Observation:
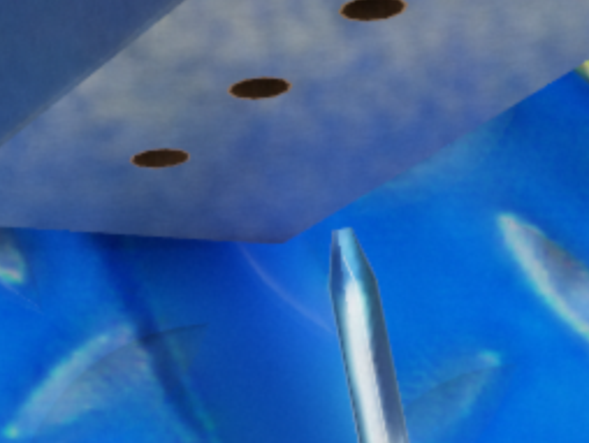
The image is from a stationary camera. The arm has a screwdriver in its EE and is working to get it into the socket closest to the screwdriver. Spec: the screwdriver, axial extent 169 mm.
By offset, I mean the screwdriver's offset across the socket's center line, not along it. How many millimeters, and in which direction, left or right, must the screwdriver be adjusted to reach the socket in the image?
7.4 mm, left
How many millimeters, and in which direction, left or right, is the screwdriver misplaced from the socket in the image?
7.4 mm, right
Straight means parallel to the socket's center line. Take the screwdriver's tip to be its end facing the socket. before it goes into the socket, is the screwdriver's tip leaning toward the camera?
yes
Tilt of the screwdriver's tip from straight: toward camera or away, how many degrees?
Toward, 11°
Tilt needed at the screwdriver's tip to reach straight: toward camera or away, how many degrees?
Away, 11°
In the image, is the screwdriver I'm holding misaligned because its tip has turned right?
No
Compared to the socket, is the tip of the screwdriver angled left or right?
Left.
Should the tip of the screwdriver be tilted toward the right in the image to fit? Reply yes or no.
yes
